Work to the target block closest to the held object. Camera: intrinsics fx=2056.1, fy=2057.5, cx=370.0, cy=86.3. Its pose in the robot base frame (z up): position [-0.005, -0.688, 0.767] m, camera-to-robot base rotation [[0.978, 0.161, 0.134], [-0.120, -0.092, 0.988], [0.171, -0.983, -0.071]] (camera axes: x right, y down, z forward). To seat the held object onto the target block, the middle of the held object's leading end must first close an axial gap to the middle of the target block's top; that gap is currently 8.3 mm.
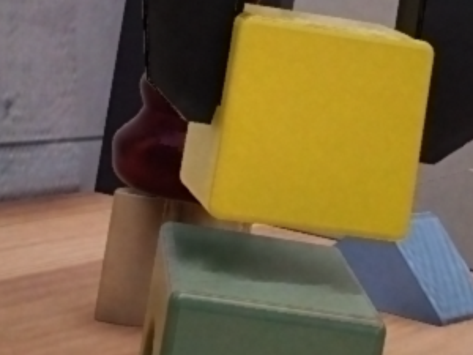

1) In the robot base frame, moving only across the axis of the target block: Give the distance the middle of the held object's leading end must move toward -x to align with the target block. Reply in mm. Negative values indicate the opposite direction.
2
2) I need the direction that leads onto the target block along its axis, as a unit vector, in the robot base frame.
[0.00, 0.00, -1.00]
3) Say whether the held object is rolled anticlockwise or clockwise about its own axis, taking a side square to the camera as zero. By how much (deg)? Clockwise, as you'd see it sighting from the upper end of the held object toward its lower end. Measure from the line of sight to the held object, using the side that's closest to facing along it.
12.9° anticlockwise
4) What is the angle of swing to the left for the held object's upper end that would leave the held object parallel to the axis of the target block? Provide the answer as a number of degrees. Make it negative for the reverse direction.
-0.3
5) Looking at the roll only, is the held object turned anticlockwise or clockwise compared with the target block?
Anticlockwise
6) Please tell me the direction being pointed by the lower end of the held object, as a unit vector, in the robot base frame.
[0.01, 0.01, -1.00]
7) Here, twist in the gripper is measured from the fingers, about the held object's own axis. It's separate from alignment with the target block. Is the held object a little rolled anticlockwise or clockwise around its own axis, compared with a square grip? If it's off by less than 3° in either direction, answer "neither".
Anticlockwise
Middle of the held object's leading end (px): [288, 213]
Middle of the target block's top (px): [265, 265]
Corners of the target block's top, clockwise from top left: [161, 218], [341, 245], [389, 322], [170, 290]
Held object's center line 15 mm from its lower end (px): [305, 113]
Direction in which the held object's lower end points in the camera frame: [-0.17, 0.98, 0.08]
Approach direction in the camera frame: [-0.17, 0.98, 0.07]
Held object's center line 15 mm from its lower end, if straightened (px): [305, 113]
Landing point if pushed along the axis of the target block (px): [279, 267]
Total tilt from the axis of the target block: 0.7°
